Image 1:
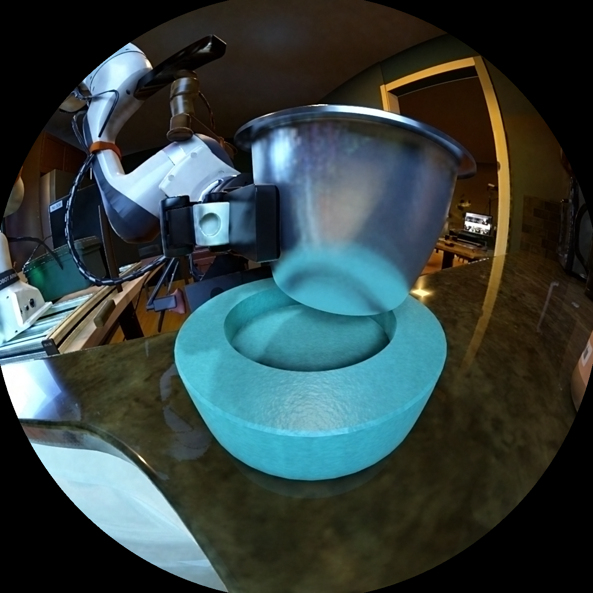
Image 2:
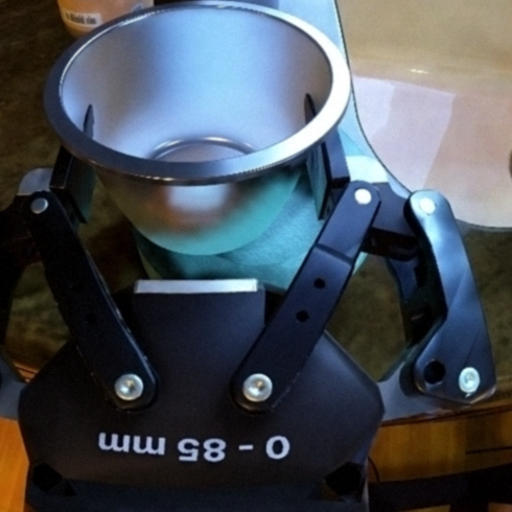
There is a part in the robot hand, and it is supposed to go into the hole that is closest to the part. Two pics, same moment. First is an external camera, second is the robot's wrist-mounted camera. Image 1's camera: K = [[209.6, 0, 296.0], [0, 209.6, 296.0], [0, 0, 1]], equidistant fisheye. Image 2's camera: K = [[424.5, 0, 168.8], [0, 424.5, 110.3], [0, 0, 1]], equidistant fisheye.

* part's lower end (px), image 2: (203, 191)
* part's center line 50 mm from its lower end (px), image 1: (354, 167)
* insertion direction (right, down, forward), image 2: [0.08, 0.68, 0.73]
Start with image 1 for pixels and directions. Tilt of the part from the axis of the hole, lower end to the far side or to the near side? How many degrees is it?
far side, 6 deg
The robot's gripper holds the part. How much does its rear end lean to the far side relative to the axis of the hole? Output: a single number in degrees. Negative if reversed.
-6
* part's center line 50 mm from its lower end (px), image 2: (196, 84)
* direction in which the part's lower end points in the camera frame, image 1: [-0.05, 0.87, 0.49]
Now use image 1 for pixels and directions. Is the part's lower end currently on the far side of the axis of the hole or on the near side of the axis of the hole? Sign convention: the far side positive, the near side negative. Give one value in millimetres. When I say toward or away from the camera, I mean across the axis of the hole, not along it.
17.7
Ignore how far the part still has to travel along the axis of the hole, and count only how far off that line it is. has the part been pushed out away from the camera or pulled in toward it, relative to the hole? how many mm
pushed out away from the camera, 17.7 mm
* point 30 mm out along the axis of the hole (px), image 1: (307, 234)
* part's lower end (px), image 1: (340, 281)
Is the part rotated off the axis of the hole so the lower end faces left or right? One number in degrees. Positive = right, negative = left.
-7
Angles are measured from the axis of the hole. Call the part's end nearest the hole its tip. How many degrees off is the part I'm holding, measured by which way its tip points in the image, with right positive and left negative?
-7°
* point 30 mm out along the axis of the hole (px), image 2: (262, 141)
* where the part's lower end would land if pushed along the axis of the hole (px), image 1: (339, 294)
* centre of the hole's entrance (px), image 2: (255, 187)
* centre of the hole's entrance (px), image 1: (309, 311)
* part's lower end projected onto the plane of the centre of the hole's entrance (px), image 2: (203, 200)
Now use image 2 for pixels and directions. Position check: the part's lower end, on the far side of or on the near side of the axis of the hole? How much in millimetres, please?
near side, 7.7 mm
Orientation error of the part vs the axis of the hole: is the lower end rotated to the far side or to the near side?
near side
